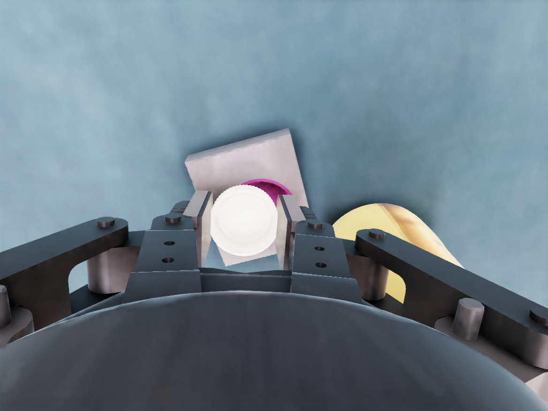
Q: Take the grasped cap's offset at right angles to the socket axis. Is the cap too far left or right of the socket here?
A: left
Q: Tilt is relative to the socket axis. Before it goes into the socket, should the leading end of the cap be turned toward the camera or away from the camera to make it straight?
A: toward
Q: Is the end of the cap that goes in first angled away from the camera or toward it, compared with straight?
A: away
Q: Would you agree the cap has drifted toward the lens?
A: Yes
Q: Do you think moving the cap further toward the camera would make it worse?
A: Yes
